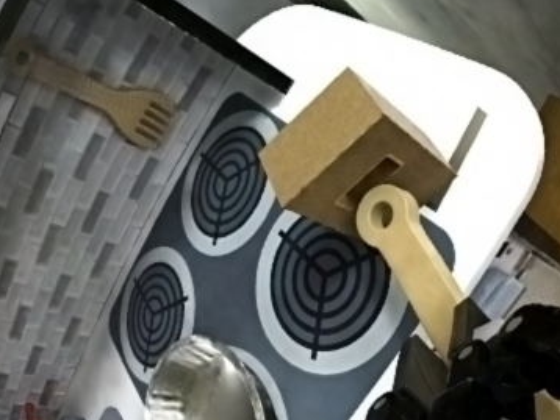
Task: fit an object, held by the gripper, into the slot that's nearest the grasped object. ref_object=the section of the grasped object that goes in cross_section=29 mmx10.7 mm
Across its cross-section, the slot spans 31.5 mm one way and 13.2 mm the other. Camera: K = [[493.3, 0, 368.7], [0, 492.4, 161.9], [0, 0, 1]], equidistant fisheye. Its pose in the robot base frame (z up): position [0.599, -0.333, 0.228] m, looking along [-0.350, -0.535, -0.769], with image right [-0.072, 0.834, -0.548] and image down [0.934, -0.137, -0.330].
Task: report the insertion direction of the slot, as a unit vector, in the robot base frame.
[-0.81, -0.59, 0.00]
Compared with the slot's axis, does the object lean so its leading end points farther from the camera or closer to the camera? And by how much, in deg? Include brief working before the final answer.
Leading end at (373, 194)
50 mm back along its center line: (423, 278)
If it were straight, that would be at (425, 278)
The difference has a component of 0.9 px closer to the camera
At about 0.88 px/mm, that's 0.9 / 0.88 = 1.0 mm
Its back end leans asin(1.0 / 50) = 1° that way, so its leading end points farther from the camera
Answer: Farther, 1°
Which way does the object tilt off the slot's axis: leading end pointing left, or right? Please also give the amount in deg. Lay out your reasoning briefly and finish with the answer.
Leading end at (373, 194)
50 mm back along its center line: (423, 278)
If it were straight, that would be at (425, 278)
The difference has a component of 1.6 px left
At about 2.39 px/mm, that's 1.6 / 2.39 = 0.7 mm
Its back end leans asin(0.7 / 50) = 1° that way, so its leading end points right
Answer: Right, 1°
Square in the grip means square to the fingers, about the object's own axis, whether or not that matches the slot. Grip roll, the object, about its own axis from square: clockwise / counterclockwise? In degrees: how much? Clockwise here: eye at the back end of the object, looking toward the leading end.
Counterclockwise, 4°
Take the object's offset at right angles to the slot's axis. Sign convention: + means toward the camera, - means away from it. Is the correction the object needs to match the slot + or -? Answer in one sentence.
The correction is +.
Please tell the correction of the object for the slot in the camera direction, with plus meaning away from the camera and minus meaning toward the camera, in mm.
-6.8 mm
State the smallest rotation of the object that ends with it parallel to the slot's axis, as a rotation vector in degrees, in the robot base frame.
[-1, 1, 0]
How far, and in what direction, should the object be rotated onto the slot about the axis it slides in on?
6 degrees clockwise
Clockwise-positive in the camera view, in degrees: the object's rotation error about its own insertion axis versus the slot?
-6°
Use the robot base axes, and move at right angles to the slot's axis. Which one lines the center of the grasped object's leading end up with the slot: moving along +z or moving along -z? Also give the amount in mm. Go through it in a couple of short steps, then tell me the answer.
Move right ≈ 1.3 mm, along [-0.56, 0.77, -0.31]
Move farther from the camera ≈ -6.8 mm, along [0.18, -0.25, -0.95]
z: 1.3 × -0.31 + -6.8 × -0.95 = 6.1 mm
Answer: +z, 6.1 mm
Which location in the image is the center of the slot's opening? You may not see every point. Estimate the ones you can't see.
(369, 183)
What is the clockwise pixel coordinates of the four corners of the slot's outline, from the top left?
(336, 200), (387, 155), (401, 165), (352, 208)
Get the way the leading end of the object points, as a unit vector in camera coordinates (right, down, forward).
[-0.42, -0.67, 0.62]
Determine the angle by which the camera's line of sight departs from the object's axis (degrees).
55°
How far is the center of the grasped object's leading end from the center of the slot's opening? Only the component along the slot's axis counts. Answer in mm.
2.1 mm
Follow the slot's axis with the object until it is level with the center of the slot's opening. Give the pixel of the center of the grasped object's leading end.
(371, 191)
